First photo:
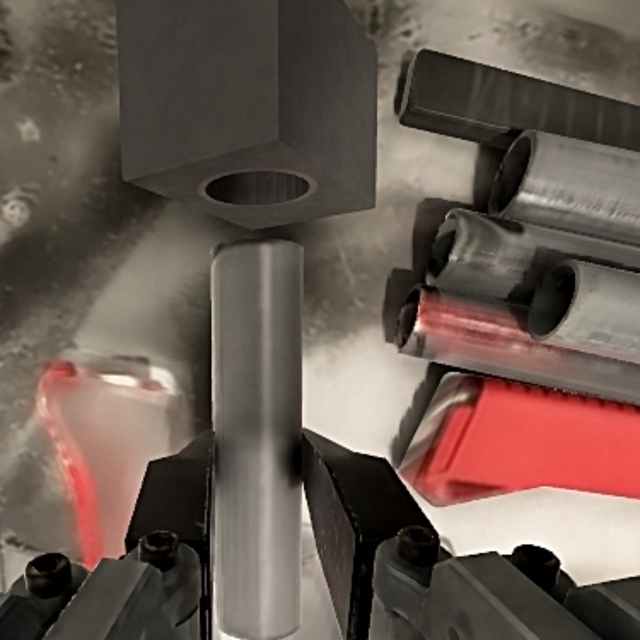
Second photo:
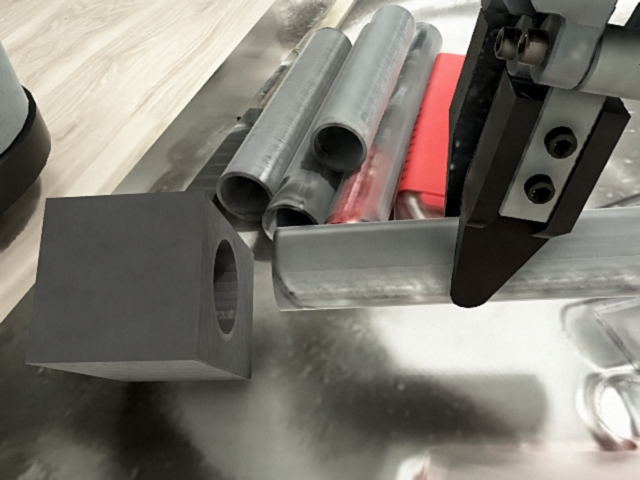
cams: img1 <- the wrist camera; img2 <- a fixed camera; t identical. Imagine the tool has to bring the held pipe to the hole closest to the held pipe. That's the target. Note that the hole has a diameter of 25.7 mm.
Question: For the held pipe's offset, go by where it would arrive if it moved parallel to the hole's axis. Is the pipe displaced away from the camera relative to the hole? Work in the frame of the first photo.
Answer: No

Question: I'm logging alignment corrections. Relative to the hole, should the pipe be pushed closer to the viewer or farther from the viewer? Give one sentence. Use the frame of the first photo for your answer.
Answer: It should be pushed farther from the viewer.
